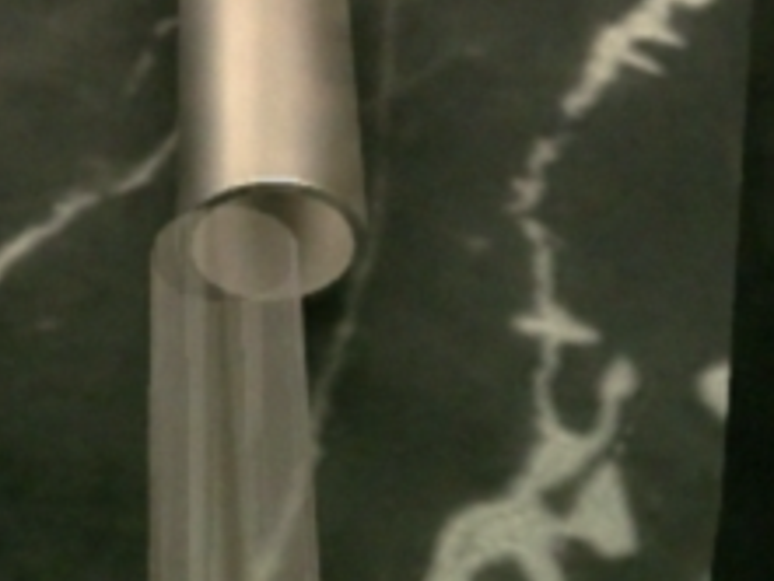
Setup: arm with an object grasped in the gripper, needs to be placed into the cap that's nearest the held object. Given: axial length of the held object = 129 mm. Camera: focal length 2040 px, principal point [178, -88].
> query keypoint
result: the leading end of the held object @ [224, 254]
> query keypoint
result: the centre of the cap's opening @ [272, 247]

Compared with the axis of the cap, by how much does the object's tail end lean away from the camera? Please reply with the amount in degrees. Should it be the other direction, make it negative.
1
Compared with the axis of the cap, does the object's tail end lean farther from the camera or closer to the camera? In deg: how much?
Farther, 1°
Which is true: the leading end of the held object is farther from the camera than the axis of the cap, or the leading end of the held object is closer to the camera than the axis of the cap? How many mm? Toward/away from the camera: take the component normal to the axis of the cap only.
Closer, 2 mm
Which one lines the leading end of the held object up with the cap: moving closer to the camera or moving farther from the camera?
Farther
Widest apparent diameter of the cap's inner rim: 162 px
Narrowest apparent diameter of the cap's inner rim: 107 px
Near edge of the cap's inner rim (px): [271, 191]
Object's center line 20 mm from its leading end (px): [231, 499]
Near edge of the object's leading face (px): [222, 205]
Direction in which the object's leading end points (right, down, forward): [0.00, -0.66, 0.76]
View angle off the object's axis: 50°
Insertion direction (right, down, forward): [0.01, -0.64, 0.77]
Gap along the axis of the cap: 3 mm
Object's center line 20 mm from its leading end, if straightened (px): [228, 495]
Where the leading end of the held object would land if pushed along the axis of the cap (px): [224, 225]
